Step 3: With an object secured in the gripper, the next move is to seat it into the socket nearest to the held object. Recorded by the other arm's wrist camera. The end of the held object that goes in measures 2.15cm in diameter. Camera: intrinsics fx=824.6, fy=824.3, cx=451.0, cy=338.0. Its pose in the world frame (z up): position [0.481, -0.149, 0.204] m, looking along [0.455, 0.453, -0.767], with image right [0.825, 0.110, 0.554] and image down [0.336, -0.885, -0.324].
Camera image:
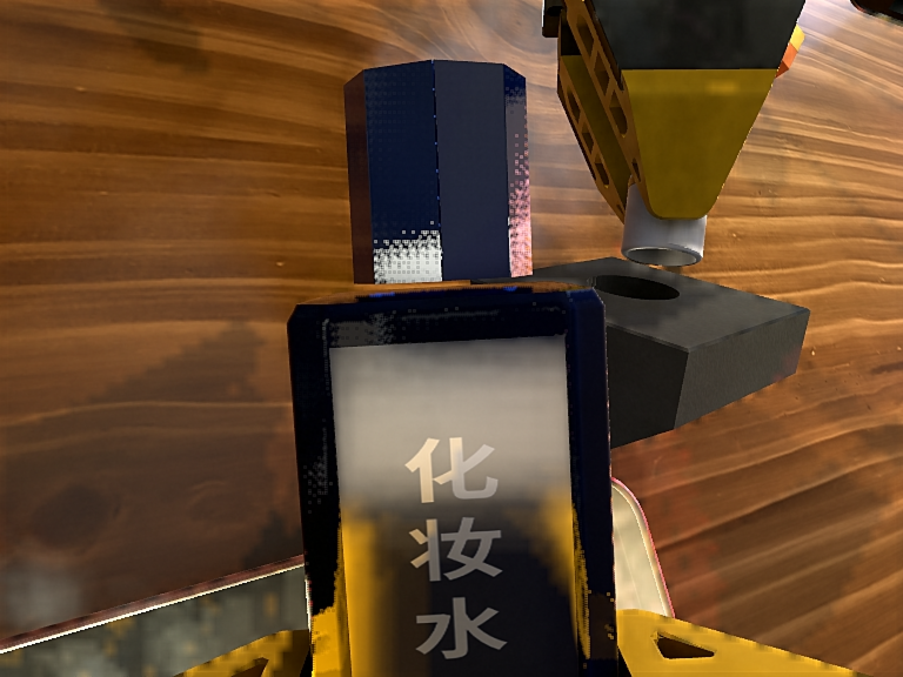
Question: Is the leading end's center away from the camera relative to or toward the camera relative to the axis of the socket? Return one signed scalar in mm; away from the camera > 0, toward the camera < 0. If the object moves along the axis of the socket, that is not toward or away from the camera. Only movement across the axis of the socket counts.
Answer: -0.9
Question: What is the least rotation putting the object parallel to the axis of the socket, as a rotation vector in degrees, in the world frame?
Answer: [20, -1, 15]
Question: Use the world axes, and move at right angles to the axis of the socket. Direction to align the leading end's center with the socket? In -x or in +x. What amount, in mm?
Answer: -x, 4.1 mm
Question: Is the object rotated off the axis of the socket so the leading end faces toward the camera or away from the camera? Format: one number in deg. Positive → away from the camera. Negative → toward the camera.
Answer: -25
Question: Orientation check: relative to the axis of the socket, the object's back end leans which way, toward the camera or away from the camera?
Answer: away
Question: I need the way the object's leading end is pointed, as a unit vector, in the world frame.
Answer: [0.16, -0.94, -0.31]
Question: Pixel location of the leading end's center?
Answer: [660, 257]
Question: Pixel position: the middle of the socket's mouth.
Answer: [632, 287]
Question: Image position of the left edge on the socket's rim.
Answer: [586, 280]
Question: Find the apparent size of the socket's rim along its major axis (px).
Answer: 94 px
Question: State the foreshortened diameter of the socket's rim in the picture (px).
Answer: 21 px
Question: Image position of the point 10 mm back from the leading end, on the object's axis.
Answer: [664, 221]
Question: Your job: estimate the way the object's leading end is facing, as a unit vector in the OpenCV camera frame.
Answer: [-0.14, 0.98, -0.12]
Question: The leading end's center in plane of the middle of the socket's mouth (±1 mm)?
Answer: no
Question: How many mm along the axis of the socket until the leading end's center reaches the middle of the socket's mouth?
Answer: 9.5 mm
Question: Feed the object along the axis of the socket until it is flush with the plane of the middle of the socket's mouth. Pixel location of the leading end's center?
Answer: [654, 291]
